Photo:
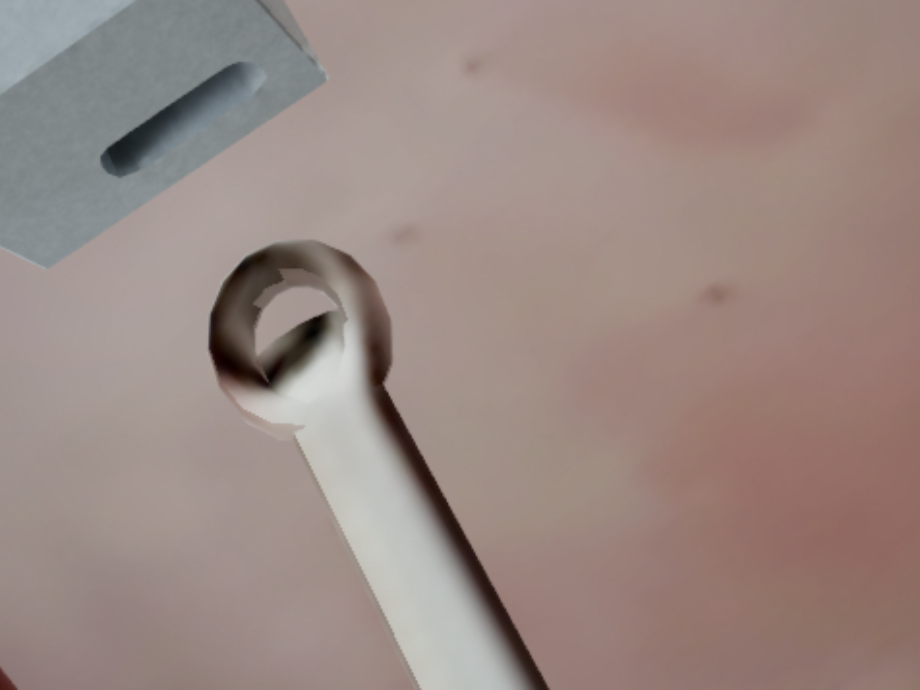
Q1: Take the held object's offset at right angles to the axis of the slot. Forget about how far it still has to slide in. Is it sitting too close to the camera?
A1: Yes
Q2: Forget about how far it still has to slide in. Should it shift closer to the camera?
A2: No
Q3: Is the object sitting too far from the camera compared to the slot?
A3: No
